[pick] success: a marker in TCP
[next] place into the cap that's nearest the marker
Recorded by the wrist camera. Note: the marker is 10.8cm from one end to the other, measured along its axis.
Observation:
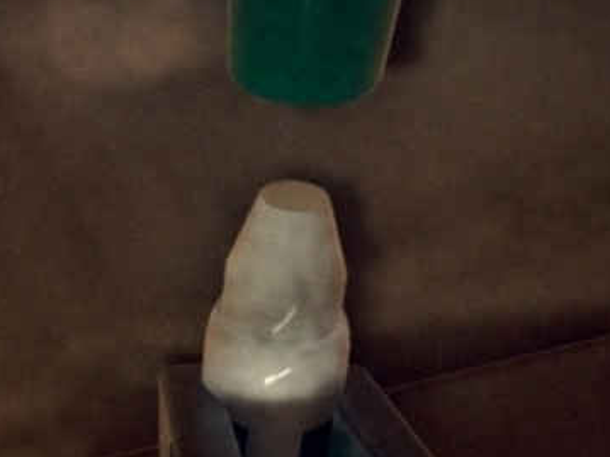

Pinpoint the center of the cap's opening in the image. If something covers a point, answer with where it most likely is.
[303, 72]
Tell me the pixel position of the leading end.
[294, 196]
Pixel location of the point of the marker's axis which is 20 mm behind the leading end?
[277, 336]
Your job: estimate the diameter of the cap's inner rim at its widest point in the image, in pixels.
140
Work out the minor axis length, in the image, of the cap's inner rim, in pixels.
58
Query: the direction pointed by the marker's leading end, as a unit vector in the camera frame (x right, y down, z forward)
[-0.02, -0.85, -0.53]
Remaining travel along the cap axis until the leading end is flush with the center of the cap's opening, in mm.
16.9 mm
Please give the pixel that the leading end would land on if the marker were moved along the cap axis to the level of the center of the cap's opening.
[311, 62]
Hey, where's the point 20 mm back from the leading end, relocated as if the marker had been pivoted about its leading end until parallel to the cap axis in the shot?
[277, 332]
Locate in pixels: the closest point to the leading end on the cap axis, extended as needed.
[286, 207]
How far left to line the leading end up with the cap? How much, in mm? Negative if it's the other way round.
0.8
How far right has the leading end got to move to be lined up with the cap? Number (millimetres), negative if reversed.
-0.8
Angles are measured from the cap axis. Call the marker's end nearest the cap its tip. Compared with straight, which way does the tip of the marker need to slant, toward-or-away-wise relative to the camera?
Toward the camera
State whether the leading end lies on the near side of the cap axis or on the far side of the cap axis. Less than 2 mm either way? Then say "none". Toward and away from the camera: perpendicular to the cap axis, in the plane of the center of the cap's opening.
far side
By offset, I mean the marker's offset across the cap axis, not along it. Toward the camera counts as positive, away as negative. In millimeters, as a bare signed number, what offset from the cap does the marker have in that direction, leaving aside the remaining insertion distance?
-2.9
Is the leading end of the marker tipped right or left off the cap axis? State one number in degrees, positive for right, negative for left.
0
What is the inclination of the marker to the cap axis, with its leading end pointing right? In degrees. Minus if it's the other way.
0
